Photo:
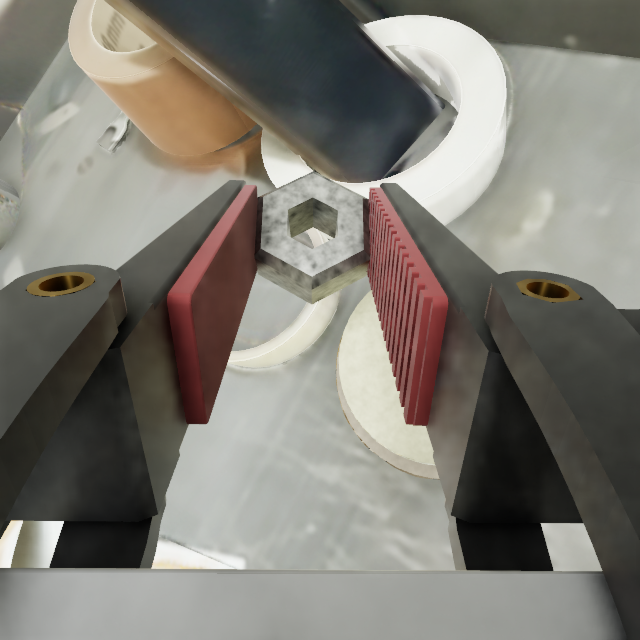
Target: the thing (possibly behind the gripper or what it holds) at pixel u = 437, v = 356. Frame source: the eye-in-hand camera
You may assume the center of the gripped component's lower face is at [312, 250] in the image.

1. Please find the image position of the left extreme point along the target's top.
[337, 363]
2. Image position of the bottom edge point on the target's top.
[446, 465]
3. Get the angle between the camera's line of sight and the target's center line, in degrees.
13 degrees
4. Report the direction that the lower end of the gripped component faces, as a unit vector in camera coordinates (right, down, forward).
[-0.01, 0.31, 0.95]
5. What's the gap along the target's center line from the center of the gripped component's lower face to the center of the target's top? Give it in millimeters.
Unclear when looking along the axis: probably 22 to 38 mm. A look from the side would help.
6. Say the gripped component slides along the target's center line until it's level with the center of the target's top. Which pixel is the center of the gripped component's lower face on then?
[346, 293]
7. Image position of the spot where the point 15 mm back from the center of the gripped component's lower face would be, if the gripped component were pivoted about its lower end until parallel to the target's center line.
[293, 225]
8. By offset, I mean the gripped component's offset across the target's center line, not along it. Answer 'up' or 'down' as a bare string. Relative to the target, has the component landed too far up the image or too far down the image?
up
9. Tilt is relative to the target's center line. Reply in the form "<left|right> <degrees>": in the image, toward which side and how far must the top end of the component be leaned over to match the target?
left 20
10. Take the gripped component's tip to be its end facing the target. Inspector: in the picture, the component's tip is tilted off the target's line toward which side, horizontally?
Left
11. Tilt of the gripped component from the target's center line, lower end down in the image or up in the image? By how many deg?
0 degrees
